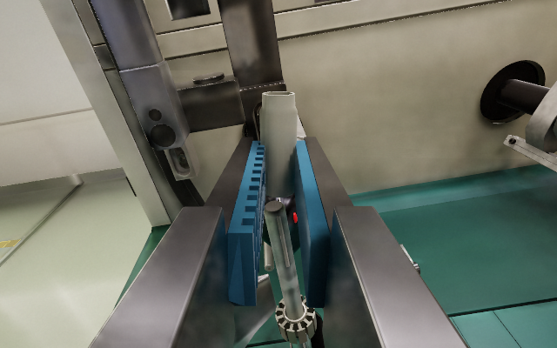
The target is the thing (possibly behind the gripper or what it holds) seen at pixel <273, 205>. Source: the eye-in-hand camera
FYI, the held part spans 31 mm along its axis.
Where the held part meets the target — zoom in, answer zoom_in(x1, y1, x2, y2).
zoom_in(170, 80, 330, 240)
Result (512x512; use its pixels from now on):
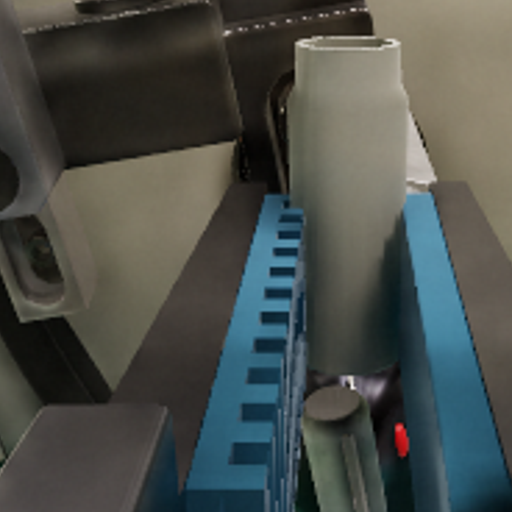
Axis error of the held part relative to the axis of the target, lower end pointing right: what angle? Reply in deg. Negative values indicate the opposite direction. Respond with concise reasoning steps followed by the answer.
Lower end at (348, 353)
30 mm back along its center line: (347, 48)
If it were straight, that would be at (294, 62)
The difference has a component of 56.4 px right
At about 11.54 px/mm, that's 56.4 / 11.54 = 4.9 mm
Its rear end leans asin(4.9 / 30) = 9° that way, so its lower end points left
Answer: -9
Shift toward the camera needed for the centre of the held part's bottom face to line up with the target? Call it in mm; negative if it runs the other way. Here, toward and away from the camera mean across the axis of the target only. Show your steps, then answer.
Lower end at (348, 353), target at (331, 401)
Gap along the axis ≈ 5.6 mm
Pushed straight on, it lands at (356, 396)
Its miss has a component of 0.1 px away from the camera
Scale that way ≈ 5.69 px/mm
Offset = 0.1 / 5.69 = 0.0 mm
Answer: 0.0
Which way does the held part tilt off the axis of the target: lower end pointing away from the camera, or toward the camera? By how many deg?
Toward, 7°
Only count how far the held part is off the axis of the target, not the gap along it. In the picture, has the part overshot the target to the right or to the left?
It has overshot to the right.
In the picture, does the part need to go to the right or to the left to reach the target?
It needs to go to the left.
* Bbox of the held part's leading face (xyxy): [294, 330, 402, 378]
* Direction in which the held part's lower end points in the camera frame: [0.00, 0.92, 0.39]
